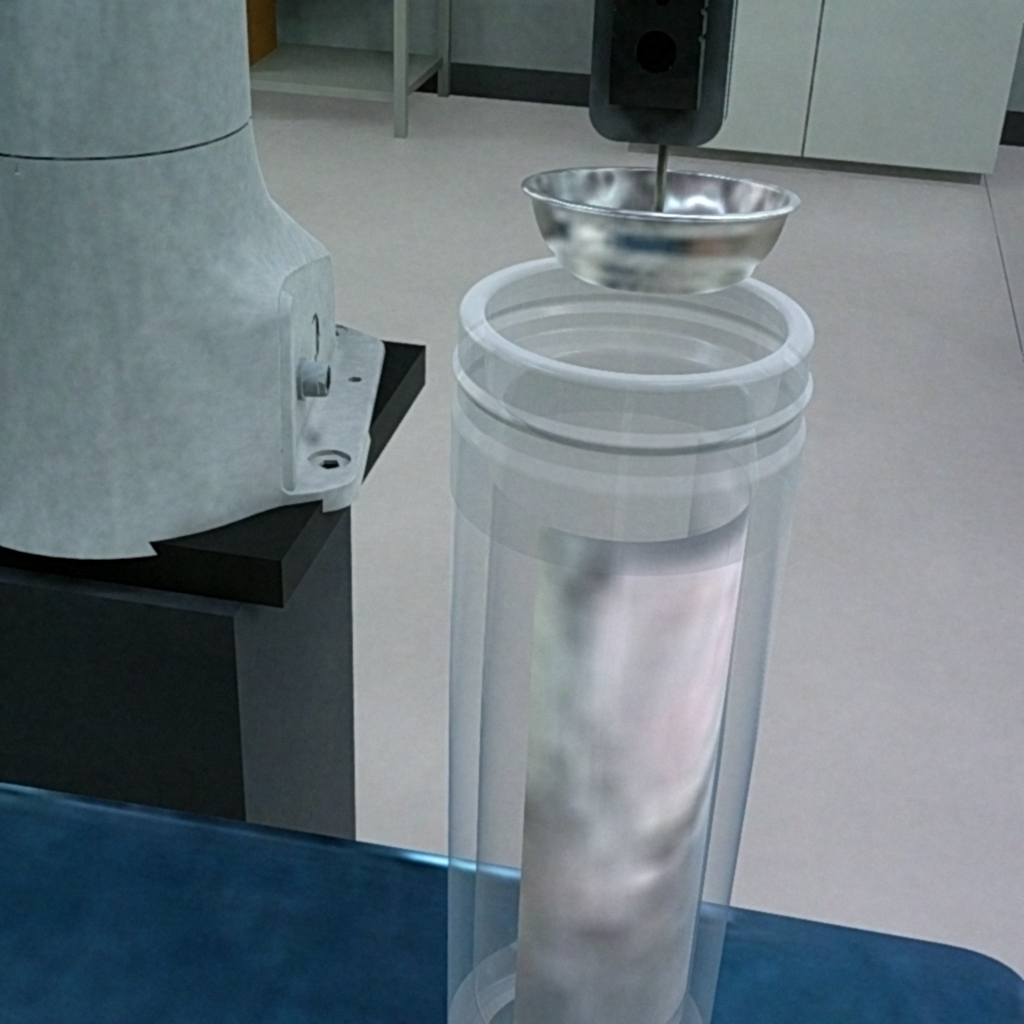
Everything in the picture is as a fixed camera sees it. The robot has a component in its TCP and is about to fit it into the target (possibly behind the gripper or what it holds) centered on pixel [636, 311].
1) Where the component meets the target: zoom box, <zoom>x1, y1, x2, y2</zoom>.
<zoom>340, 0, 890, 550</zoom>
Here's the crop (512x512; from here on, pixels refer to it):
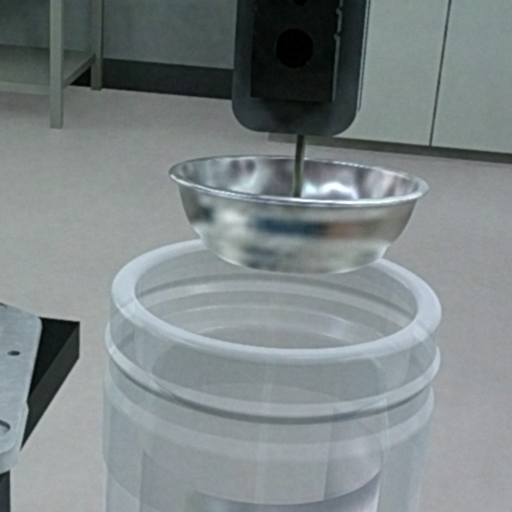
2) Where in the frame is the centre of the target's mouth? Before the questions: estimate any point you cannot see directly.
(275, 289)
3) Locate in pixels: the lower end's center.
(291, 256)
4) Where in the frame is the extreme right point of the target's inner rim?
(419, 300)
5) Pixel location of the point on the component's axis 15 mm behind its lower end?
(298, 175)
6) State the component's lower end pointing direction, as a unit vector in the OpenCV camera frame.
[-0.05, 0.93, 0.37]
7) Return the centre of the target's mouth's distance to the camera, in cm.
26.2 cm
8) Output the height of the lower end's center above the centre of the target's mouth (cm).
0.60
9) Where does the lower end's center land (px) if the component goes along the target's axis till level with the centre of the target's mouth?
(288, 286)
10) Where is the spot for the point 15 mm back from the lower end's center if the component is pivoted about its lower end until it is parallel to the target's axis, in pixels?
(298, 177)
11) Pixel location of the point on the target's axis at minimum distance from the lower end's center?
(278, 259)
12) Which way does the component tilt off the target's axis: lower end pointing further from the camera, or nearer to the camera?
Nearer
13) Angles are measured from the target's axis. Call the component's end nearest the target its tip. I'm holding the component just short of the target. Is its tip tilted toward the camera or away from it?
Toward the camera.
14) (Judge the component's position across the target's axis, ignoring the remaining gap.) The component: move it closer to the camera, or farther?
Closer
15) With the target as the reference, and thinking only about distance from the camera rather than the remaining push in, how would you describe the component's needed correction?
Closer to the camera
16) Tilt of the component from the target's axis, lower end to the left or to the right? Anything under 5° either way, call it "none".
none
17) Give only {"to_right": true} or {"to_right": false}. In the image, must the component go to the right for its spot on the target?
{"to_right": false}
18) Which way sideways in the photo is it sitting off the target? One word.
right
